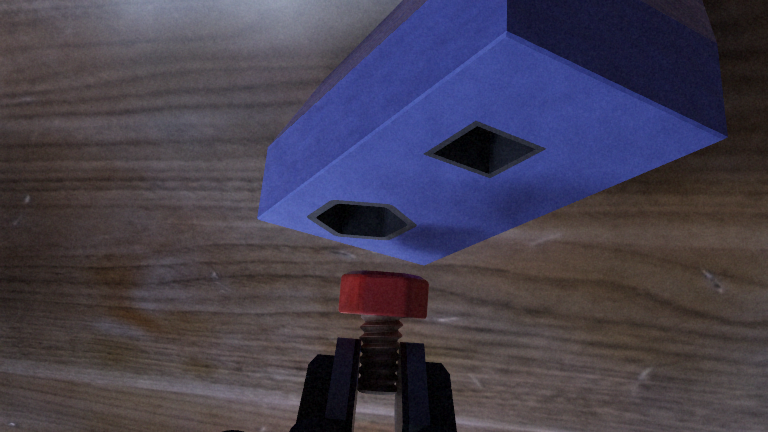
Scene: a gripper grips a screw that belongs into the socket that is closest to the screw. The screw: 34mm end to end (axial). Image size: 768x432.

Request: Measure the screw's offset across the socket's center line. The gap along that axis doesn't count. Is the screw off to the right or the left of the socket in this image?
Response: The right
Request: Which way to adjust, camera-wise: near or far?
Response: Near.
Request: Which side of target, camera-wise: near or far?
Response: Far.
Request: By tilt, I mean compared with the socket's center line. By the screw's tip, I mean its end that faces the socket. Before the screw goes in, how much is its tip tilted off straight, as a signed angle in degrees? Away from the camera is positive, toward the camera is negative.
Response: -14.5°
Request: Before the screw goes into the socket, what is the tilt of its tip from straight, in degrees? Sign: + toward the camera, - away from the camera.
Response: +14.5°
